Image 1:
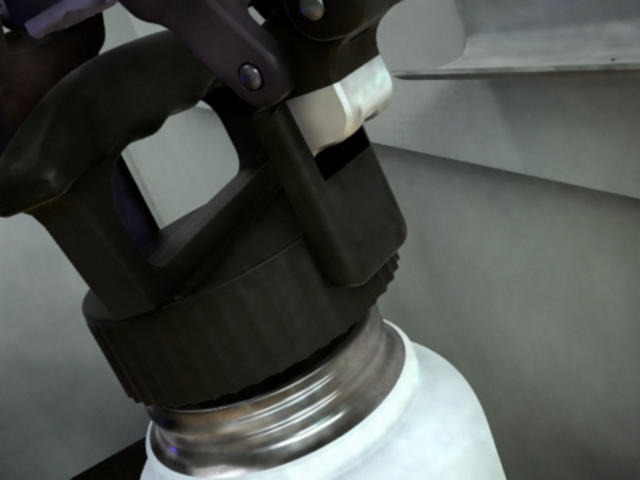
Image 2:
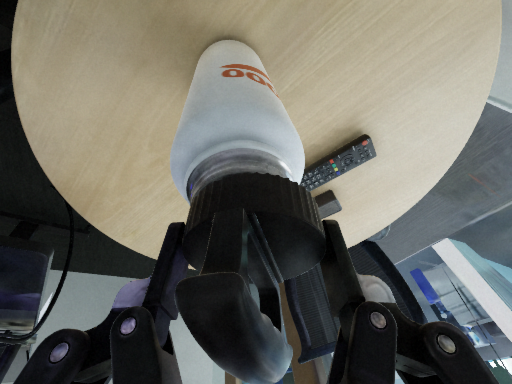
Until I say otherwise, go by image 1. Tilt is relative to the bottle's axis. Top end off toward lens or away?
away
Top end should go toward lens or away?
toward
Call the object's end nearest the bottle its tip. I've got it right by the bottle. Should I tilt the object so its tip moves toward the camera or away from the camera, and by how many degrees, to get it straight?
Tip away from the camera, 3°
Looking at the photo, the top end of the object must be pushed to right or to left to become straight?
right
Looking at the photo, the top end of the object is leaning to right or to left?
left
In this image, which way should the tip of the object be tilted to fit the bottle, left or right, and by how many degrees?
Left, 5 degrees
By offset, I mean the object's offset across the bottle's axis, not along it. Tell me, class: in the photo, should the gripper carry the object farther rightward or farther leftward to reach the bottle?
It should carry it farther leftward.
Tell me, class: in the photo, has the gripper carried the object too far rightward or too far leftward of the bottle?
It has carried it too far rightward.
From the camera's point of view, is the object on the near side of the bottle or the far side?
The near side.
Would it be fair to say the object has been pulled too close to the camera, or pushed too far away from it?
pulled
